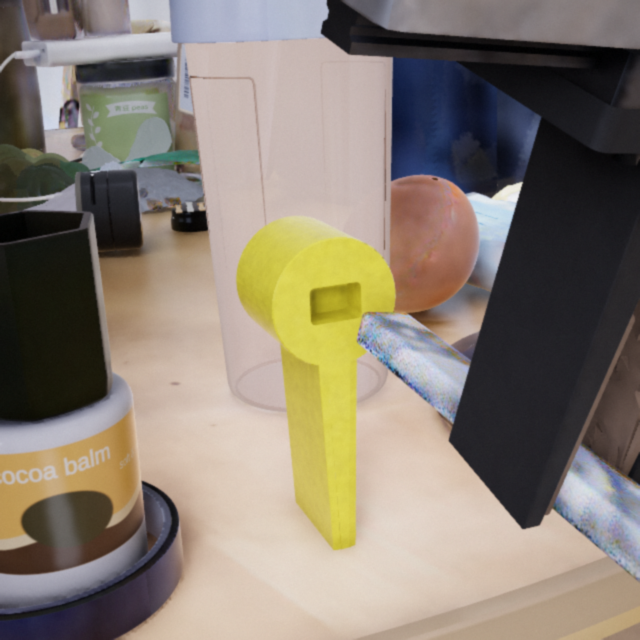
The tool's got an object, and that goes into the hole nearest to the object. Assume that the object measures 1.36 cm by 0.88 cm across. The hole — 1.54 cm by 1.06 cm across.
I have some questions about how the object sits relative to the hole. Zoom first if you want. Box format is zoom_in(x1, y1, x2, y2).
zoom_in(250, 200, 460, 410)
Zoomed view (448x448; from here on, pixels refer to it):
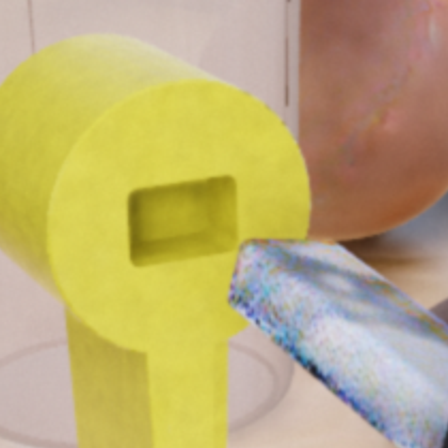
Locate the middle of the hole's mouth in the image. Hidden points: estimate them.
(183, 221)
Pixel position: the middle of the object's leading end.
(278, 269)
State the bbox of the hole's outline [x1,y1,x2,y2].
[126, 173, 238, 268]
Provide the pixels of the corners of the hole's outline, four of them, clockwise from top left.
(126, 190), (236, 173), (238, 250), (130, 268)
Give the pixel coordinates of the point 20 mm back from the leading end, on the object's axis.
(371, 343)
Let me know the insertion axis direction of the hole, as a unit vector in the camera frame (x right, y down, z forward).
[-0.37, -0.28, 0.89]
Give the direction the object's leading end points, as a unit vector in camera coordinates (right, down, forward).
[-0.46, -0.40, 0.79]
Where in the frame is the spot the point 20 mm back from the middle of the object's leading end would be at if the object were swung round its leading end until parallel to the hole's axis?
(356, 321)
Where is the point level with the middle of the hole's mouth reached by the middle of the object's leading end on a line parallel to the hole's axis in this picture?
(186, 209)
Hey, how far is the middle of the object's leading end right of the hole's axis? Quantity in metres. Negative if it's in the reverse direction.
0.000
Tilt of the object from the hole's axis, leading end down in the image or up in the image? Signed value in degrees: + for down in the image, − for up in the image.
-8
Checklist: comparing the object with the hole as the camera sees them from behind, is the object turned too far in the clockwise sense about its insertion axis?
Yes
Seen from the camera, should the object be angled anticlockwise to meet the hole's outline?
Yes
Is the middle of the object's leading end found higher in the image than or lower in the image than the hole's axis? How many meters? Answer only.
0.001 m higher
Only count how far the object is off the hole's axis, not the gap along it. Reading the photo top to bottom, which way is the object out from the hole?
Toward the top
